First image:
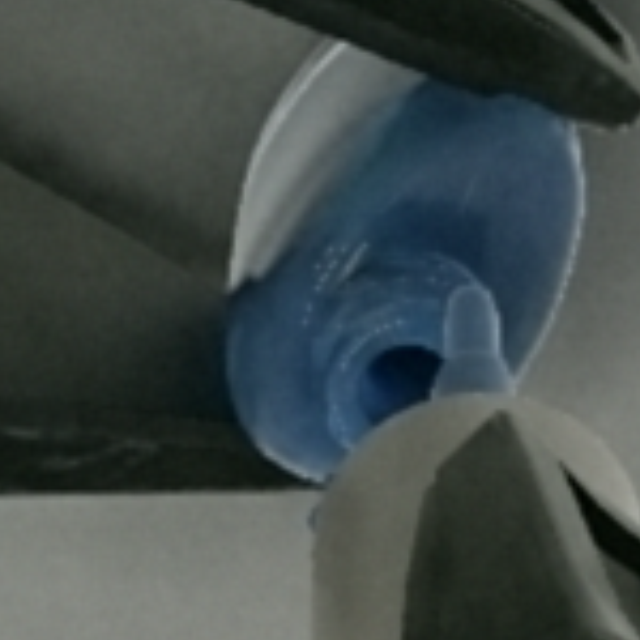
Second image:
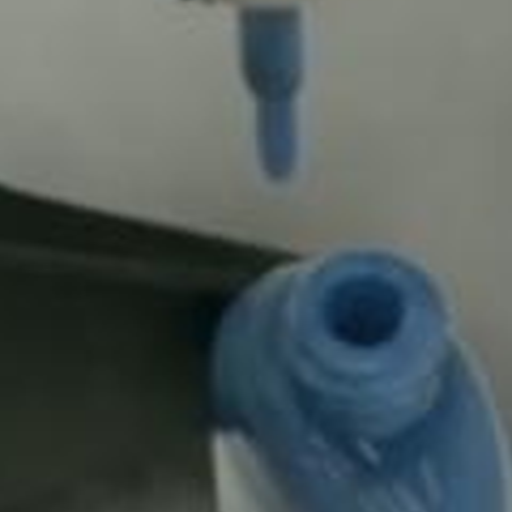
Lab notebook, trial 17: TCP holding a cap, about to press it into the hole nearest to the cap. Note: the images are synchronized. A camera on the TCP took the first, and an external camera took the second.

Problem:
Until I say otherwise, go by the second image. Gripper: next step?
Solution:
Move the cap 6.2 mm right and 7.7 mm towards the camera. Then slide it straight in.
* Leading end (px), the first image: (470, 297)
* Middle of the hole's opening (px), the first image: (408, 391)
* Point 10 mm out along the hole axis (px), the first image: (409, 456)
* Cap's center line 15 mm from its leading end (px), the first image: (473, 392)
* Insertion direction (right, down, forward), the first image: [-0.10, -0.24, 0.97]
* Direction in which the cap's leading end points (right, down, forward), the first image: [-0.09, -0.23, 0.97]
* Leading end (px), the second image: (279, 177)
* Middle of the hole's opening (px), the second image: (364, 309)
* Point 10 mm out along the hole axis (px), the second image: (365, 244)
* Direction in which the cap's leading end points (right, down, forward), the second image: [-0.13, 0.46, 0.88]
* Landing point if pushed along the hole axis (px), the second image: (281, 223)
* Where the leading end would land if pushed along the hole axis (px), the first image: (468, 258)
